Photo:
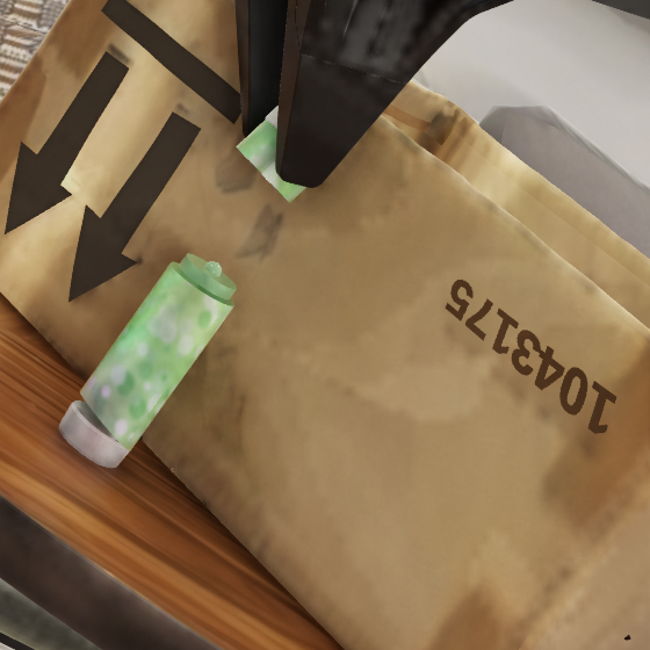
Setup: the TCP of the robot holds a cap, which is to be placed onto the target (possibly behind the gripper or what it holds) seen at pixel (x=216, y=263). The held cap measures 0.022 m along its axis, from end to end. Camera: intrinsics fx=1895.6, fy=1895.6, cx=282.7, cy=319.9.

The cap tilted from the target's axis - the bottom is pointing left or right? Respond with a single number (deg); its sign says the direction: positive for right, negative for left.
-12

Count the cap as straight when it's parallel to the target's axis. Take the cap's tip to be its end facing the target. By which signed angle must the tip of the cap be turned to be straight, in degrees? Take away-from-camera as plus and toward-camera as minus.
+8°

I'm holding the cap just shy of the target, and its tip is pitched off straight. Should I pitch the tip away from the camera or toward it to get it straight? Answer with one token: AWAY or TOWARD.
AWAY

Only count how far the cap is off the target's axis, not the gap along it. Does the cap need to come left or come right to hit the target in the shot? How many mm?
Right, 3.0 mm

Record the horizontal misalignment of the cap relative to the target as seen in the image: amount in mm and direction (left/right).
3.0 mm left

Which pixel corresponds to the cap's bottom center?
(262, 175)

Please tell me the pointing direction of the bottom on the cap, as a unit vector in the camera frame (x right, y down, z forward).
[-0.73, 0.69, 0.05]

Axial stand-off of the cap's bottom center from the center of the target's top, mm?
23.8 mm

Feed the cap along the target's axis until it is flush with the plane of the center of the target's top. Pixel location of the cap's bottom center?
(208, 255)
